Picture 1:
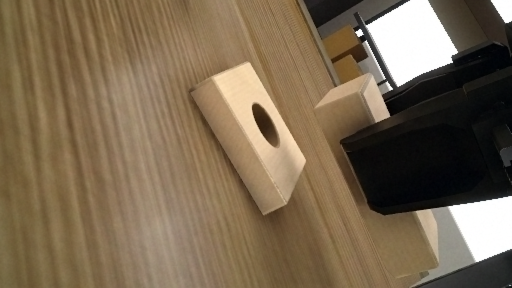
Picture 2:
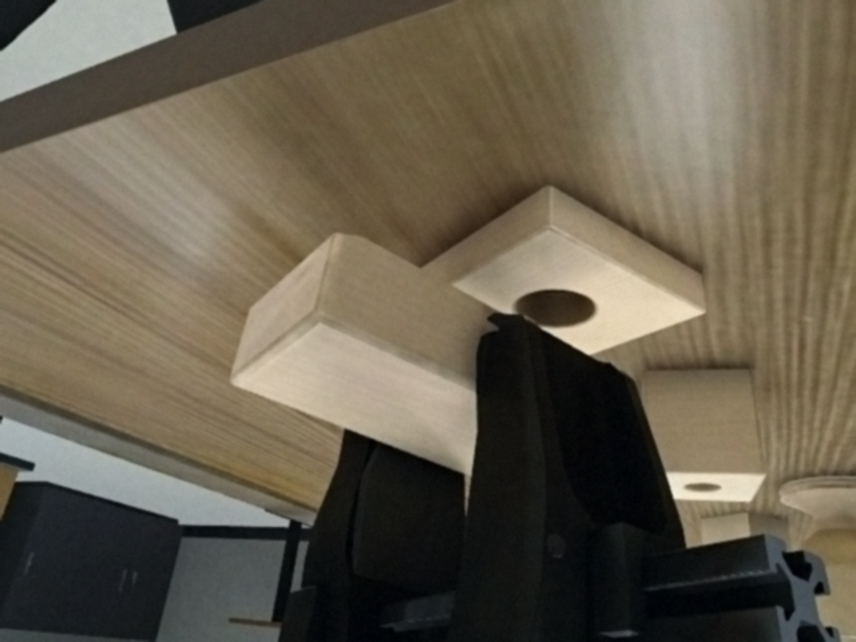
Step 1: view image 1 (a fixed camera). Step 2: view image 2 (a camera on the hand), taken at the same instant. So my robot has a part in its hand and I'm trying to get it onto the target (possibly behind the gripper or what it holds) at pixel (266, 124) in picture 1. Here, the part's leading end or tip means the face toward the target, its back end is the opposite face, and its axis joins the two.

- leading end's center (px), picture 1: [357, 181]
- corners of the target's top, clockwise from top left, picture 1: [210, 75], [248, 59], [307, 161], [288, 206]
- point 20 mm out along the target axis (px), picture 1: [316, 97]
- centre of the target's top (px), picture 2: [554, 310]
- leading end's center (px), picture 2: [441, 339]
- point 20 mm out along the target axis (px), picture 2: [553, 397]
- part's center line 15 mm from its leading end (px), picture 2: [432, 416]
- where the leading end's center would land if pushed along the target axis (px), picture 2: [450, 248]
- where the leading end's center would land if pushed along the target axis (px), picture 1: [308, 203]
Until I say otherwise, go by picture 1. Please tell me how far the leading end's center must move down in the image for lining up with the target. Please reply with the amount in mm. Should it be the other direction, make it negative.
-31
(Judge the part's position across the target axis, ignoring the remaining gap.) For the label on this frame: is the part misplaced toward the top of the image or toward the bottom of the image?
Bottom
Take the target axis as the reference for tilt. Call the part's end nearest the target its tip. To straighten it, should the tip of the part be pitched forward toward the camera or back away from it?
The tip should be pitched forward toward the camera.
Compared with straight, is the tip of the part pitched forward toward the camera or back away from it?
The tip is pitched back away from the camera.
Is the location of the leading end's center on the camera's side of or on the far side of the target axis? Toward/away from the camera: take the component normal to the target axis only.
far side
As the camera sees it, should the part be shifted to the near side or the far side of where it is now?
the near side
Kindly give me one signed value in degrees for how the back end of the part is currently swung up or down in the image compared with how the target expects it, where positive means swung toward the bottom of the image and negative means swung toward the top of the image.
+5°
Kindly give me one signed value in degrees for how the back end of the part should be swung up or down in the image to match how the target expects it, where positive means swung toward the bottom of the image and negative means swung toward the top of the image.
-5°
